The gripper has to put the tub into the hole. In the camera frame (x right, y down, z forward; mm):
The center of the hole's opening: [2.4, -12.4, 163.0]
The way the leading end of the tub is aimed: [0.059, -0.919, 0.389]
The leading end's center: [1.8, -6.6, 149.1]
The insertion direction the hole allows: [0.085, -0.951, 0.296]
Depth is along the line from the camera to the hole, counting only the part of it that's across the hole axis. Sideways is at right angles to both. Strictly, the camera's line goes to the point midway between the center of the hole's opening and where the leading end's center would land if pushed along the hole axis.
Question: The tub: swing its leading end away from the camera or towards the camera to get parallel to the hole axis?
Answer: Towards

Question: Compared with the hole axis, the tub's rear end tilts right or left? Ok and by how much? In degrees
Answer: Right, 1 deg

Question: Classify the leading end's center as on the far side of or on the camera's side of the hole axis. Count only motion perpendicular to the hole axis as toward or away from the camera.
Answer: Camera's side
